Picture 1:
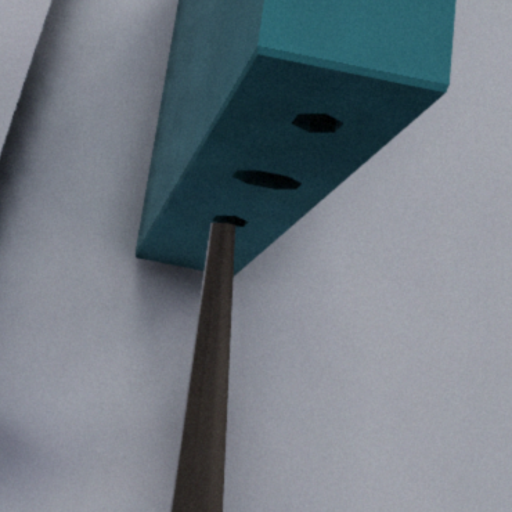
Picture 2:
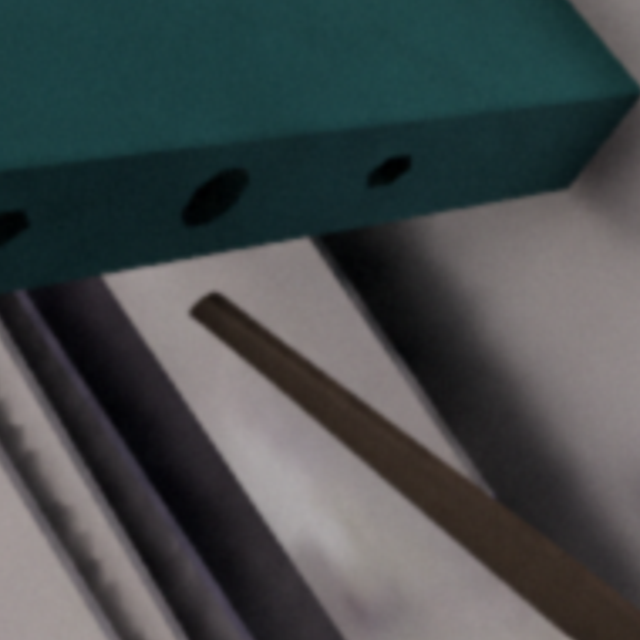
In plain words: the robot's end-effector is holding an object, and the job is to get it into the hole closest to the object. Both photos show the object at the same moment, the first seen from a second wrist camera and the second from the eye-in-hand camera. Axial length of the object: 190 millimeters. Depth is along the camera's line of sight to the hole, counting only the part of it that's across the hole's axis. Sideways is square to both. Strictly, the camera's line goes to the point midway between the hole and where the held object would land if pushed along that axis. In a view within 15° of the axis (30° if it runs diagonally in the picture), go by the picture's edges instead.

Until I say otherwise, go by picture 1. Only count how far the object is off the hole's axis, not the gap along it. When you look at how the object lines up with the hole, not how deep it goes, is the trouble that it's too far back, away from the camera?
No
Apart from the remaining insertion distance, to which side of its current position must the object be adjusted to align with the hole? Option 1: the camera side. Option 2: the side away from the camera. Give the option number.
2
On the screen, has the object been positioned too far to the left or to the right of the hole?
It has been positioned too far to the left.
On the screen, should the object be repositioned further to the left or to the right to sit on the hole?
It should be repositioned further to the right.
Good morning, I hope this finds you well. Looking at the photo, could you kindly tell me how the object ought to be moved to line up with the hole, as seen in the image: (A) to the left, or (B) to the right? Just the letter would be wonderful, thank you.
B
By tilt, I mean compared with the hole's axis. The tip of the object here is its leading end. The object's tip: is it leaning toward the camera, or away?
toward
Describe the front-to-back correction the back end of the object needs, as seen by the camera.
Leaning toward the camera
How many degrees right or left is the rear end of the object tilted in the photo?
3° right.
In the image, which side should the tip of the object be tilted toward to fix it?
Right
